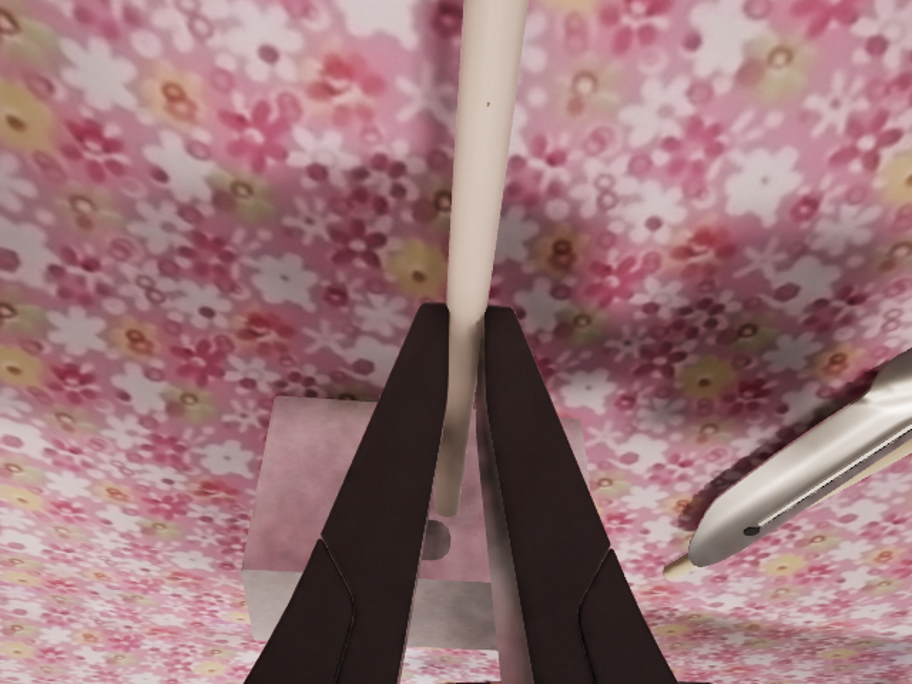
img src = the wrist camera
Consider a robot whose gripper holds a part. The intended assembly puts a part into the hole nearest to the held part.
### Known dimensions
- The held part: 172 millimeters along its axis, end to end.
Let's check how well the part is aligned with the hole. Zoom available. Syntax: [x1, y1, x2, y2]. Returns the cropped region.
[270, 370, 520, 620]
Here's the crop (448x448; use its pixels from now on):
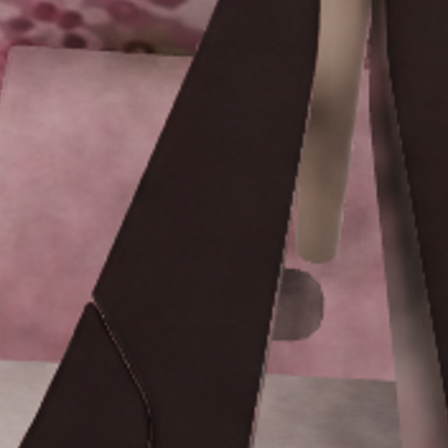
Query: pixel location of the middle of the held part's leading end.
(316, 248)
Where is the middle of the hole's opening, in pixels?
(284, 303)
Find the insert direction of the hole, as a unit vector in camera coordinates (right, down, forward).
[-0.11, 0.66, 0.74]
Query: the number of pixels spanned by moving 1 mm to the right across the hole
8.8
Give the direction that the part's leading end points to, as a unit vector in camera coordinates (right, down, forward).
[-0.06, 0.67, 0.74]
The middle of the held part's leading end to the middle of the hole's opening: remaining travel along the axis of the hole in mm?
18.3 mm
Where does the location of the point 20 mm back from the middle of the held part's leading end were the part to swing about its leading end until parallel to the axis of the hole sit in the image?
(339, 137)
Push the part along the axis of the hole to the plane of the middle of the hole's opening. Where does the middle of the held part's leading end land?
(299, 331)
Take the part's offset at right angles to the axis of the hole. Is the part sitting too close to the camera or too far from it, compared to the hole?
Too close
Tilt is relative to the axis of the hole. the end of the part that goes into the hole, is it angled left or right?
right
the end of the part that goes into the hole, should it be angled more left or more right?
left
